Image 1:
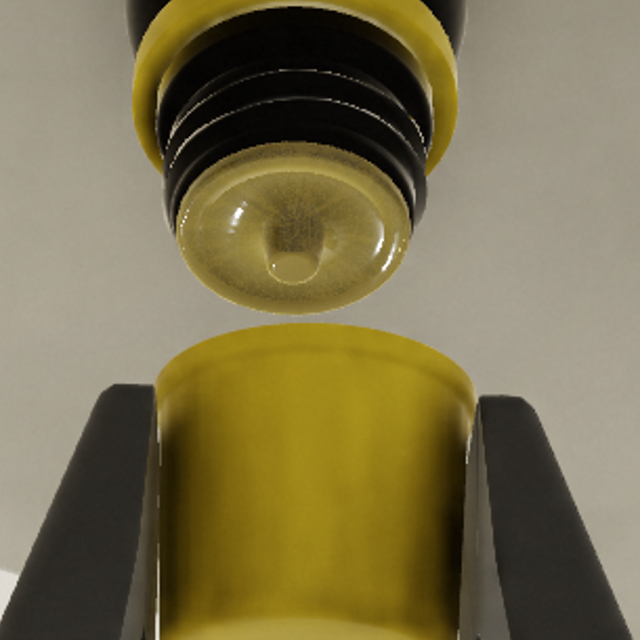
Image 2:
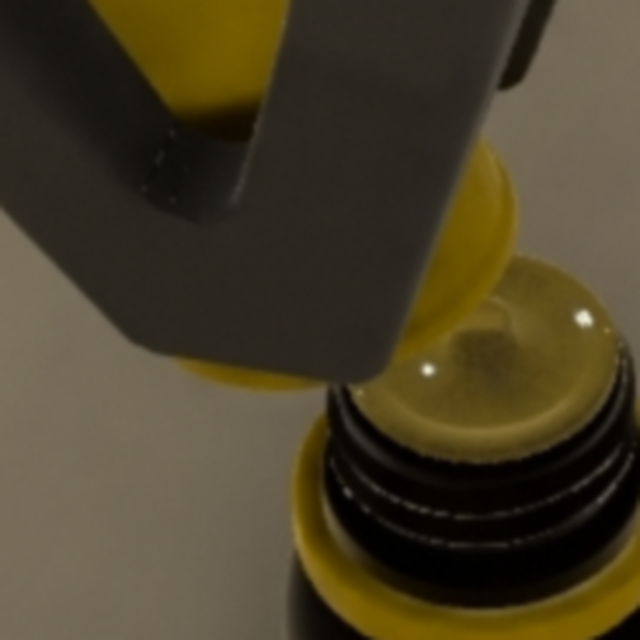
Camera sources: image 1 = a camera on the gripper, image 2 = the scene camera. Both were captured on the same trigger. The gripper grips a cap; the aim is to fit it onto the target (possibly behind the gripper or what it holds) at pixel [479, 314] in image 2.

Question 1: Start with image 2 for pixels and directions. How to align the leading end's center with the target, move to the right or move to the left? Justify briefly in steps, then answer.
Leading end at [329, 254], target at [479, 314]
Gap along the axis ≈ 4.1 mm
Pushed straight on, it lands at [333, 303]
Its miss has a component of 145.4 px to the left
Scale that way ≈ 17.79 px/mm
Offset = 145.4 / 17.79 = 8.2 mm
Answer: Right
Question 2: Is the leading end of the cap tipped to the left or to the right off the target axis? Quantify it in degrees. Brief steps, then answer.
Leading end at [329, 254]
10 mm back along its center line: [279, 123]
If it were straight, that would be at [320, 130]
The difference has a component of 40.9 px to the left
At about 18.57 px/mm, that's 40.9 / 18.57 = 2.2 mm
Its rear end leans asin(2.2 / 10) = 13° that way, so its leading end points to the right
Answer: Right, 13°
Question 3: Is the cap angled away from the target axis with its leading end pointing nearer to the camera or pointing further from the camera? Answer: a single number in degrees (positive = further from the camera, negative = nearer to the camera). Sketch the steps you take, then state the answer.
If it were straight, the cap would be seen about 43° from end-on
It's seen about 50° from end-on
Its rear end leans 50 - 43 = 7° further from the camera, so its leading end points nearer to the camera
Answer: -7
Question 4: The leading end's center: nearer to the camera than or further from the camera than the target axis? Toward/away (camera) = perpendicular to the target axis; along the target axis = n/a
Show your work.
Image 2: leading end at [329, 254], target at [479, 314]
Image 1: leading end at [314, 397], target at [293, 269]
Let g be the gap along the axis, d the offset away from image 2's camera, and s the offset to the right in image 2
s ≈ -8.2 mm
In image 2 it looks 3.7 mm out along the axis: 0.67 g + 0.74 d + 0.02 s = 3.7
In image 1 it looks 1.5 mm across the axis (right is positive): -0.94 d - 0.35 s = 1.5
Solving: g = 4.2 mm, d = 1.5 mm
Answer: Further
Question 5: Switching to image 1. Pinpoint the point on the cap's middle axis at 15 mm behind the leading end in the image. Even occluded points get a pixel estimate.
[309, 605]
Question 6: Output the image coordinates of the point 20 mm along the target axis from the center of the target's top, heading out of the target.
[290, 510]
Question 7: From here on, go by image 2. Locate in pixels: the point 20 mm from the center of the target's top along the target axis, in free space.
[470, 66]
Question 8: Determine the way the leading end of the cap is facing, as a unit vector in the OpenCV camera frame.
[0.18, 0.70, 0.69]
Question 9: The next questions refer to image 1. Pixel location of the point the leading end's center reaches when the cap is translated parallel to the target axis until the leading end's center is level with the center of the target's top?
[314, 351]
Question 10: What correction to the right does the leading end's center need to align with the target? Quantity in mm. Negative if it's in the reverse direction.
-1.5
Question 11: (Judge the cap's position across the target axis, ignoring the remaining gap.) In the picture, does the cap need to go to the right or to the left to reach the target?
It needs to go to the left.
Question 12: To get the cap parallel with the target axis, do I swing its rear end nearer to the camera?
Yes
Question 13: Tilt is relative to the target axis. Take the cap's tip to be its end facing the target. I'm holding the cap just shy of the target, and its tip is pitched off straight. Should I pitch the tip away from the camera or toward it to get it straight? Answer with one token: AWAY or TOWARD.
AWAY
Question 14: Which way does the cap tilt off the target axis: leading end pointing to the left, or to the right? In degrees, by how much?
Right, 1°
